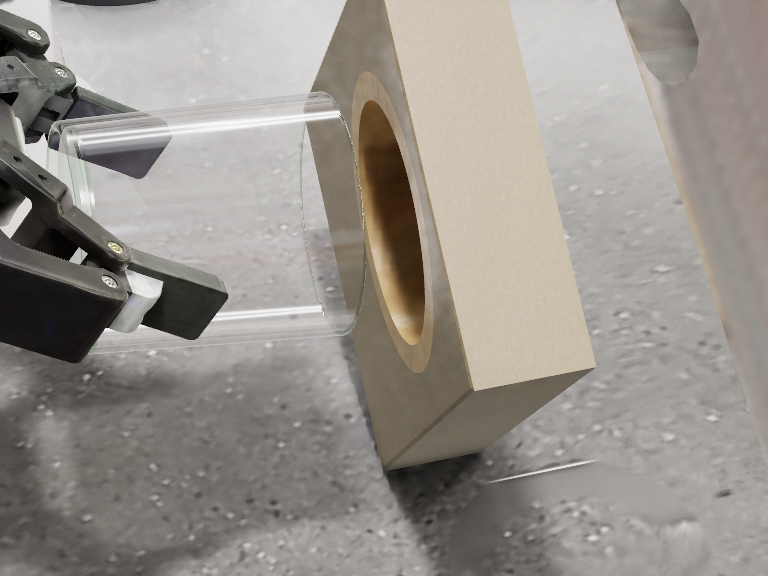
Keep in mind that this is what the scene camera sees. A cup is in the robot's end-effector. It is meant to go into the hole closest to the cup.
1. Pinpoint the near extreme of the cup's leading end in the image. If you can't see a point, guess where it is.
[366, 207]
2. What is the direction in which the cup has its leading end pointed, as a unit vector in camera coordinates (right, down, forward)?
[0.96, -0.10, 0.27]
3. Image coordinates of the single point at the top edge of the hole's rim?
[368, 100]
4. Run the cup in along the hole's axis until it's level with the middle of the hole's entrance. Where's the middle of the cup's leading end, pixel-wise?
[386, 204]
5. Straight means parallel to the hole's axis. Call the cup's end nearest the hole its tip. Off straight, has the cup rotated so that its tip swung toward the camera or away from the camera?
Away from the camera
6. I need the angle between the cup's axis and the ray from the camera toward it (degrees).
75°
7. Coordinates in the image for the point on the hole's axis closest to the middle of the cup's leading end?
[338, 232]
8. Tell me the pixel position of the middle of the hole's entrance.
[390, 223]
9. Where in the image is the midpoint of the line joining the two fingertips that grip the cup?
[207, 235]
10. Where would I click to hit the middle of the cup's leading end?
[334, 213]
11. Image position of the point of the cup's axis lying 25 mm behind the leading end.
[261, 220]
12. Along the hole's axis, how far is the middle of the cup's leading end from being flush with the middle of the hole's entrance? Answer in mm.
18.1 mm
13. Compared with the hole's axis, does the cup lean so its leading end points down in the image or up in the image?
Down
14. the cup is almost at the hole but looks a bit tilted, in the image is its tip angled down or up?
its tip is angled down.
